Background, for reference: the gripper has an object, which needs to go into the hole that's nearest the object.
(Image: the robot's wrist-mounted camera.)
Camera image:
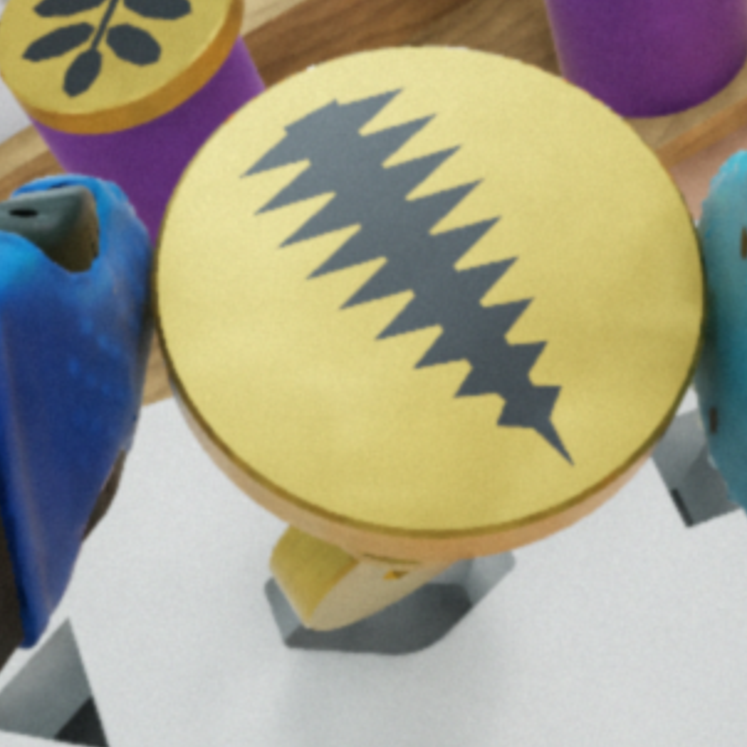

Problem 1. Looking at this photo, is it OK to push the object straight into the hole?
Yes. It's lined up and straight, so slide it straight in.
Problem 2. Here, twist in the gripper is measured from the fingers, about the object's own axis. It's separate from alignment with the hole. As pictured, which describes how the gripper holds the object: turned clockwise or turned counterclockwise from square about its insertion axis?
It's held turned counterclockwise from square.
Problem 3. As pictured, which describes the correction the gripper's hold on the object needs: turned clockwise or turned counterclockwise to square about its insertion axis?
It needs to be turned clockwise.
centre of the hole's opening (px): [389, 575]
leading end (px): [392, 564]
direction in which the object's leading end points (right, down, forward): [0.05, 0.42, 0.91]
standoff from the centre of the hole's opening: 4.1 mm
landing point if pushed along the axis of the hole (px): [390, 575]
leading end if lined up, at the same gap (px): [391, 564]
